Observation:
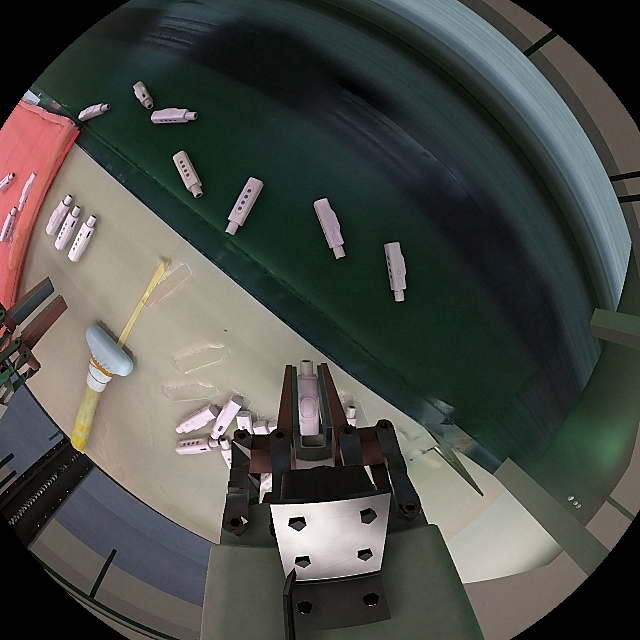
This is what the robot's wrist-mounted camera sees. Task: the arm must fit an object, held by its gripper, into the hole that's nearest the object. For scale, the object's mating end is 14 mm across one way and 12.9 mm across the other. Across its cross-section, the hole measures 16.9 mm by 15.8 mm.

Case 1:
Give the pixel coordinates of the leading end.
(309, 431)
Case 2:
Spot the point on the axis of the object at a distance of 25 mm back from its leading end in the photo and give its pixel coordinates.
(308, 402)
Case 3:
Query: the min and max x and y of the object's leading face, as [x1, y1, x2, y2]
[300, 427, 319, 436]
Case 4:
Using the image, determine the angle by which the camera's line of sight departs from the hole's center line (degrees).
53.6
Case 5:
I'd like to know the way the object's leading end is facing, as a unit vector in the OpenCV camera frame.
[0.03, 0.99, 0.12]
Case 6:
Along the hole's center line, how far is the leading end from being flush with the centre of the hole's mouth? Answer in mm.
5 mm
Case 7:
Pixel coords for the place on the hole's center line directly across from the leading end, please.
(312, 435)
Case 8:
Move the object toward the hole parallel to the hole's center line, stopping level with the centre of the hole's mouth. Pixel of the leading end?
(309, 436)
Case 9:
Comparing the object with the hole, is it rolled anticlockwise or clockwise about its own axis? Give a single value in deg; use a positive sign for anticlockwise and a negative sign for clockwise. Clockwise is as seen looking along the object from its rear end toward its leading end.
-0.1
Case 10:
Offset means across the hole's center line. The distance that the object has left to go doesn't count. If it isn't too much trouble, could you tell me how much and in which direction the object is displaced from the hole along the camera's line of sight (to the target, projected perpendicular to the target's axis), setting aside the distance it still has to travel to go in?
6 mm away from the camera
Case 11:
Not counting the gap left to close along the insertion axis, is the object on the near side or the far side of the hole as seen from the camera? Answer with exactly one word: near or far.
far
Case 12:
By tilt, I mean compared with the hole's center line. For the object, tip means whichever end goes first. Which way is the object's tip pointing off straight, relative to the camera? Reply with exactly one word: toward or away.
toward
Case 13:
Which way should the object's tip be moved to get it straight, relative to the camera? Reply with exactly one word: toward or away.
away
